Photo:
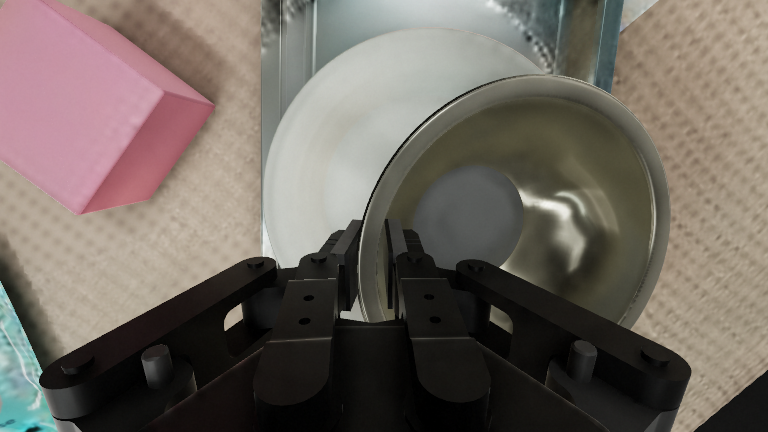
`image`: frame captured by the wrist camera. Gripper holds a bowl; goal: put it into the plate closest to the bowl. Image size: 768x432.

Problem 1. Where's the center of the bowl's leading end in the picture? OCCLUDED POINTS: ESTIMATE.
(468, 224)

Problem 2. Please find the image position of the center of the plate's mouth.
(429, 202)

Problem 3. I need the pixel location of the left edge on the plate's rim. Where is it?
(271, 203)

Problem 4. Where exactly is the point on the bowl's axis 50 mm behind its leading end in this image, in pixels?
(523, 255)

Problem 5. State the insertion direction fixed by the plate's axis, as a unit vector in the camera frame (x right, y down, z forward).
[-0.03, -0.17, 0.98]

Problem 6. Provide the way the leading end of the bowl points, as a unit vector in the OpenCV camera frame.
[-0.22, -0.23, 0.95]

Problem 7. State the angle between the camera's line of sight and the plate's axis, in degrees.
12 degrees

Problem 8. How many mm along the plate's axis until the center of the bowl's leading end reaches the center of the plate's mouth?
Unclear when looking along the axis: probably 0 to 20 mm. A side view would help.

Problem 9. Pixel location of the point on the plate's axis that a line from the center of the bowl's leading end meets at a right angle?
(433, 206)

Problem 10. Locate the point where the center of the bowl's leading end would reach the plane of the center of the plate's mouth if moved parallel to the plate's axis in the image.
(462, 219)

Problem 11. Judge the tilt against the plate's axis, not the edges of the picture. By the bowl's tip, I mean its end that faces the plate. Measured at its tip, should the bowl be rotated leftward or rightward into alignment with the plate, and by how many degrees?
Rightward, 11°

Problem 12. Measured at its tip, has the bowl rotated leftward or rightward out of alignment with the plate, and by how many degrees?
Leftward, 11°

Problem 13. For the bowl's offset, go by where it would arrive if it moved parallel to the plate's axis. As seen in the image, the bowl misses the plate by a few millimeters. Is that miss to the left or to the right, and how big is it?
To the right, 19.3 mm

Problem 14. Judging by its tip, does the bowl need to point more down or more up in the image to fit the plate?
down

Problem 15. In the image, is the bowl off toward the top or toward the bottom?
Bottom

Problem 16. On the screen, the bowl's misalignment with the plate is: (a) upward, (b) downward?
(b) downward
